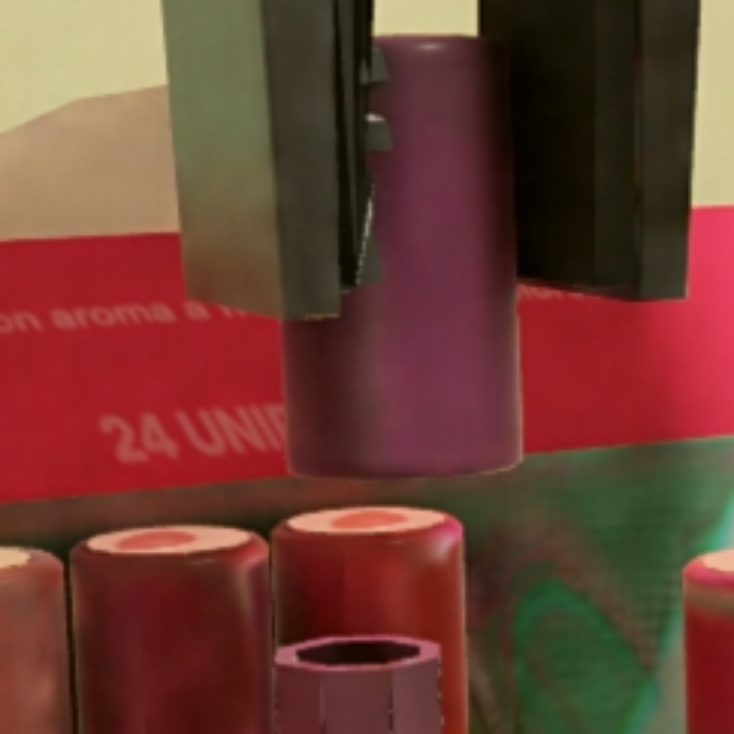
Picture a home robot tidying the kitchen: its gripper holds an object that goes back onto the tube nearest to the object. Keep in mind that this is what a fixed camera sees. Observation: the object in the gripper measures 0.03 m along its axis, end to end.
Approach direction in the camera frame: [0.02, 0.98, 0.19]
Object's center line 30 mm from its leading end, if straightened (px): (389, 42)

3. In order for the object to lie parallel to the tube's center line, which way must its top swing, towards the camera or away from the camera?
Towards

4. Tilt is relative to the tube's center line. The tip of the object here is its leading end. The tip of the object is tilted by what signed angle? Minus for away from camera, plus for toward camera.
+3°
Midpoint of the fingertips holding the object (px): (432, 284)
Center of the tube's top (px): (357, 652)
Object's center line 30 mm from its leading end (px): (387, 43)

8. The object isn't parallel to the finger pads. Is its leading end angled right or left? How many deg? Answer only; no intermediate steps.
0°
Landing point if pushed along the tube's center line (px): (411, 663)

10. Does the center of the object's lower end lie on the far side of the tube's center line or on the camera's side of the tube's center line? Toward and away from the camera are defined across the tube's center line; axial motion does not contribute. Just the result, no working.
Camera's side
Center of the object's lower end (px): (404, 469)
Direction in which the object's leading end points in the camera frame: [0.03, 0.99, 0.14]
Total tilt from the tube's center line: 3°
